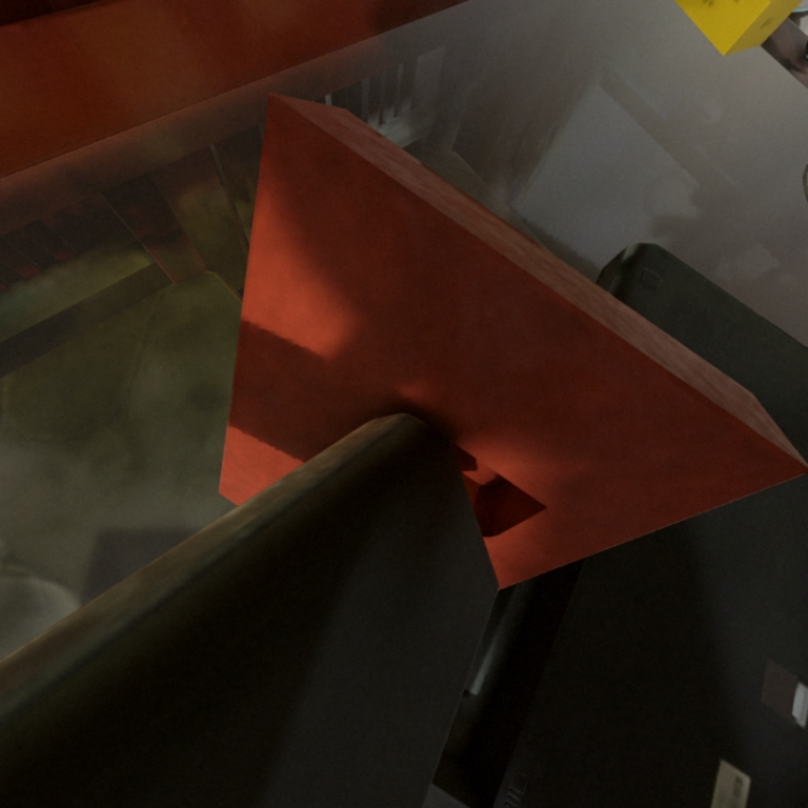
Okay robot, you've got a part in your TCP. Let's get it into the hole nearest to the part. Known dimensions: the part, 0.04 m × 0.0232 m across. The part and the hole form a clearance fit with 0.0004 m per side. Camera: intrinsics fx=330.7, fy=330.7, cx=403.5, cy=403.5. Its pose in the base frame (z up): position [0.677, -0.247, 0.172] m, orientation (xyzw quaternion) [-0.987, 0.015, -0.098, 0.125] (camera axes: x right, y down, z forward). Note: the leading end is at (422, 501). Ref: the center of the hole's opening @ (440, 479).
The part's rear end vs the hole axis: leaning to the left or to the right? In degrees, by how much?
Left, 11°

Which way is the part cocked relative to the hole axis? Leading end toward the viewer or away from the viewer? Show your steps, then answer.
If it were straight, the part would be seen about 55° from end-on
It's seen about 46° from end-on
Its rear end leans 55 - 46 = 9° toward the viewer, so its leading end points away from the viewer
Final answer: Away

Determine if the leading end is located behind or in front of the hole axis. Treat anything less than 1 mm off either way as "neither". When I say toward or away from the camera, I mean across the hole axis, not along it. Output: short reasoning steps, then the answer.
Leading end at (422, 501), hole at (440, 479)
Gap along the axis ≈ 9.2 mm
Pushed straight in, it lands at (435, 470)
Its miss has a component of 5.9 px toward the viewer
Scale that way ≈ 2.78 px/mm
Offset = 5.9 / 2.78 = 2.1 mm
Final answer: In front

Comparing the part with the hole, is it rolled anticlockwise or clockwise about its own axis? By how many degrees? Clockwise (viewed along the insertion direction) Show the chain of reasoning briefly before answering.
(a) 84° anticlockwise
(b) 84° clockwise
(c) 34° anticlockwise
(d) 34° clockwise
Across its leading end, its midline runs from (389, 414) to (451, 578)
Matched to the hole, that would run from (356, 436) to (494, 572)
So it's rolled about 34° clockwise
Final answer: d

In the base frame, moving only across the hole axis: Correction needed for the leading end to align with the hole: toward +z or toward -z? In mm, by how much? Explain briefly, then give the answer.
Move to the right ≈ 2.0 mm, along [0.86, -0.45, 0.24]
Move away from the viewer ≈ 2.1 mm, along [-0.06, -0.55, -0.83]
z: 2.0 × 0.24 + 2.1 × -0.83 = -1.3 mm
Final answer: -z, 1.3 mm

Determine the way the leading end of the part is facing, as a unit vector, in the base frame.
[0.65, 0.49, -0.58]

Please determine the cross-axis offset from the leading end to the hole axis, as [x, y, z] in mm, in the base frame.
[1.6, -2.1, -1.3]

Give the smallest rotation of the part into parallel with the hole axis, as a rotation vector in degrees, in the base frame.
[9, 2, 12]

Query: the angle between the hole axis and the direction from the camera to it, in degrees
50°

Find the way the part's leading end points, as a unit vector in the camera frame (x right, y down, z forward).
[0.50, -0.34, 0.80]

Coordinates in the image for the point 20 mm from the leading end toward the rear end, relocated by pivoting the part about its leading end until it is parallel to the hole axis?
(382, 593)

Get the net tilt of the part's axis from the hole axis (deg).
15°
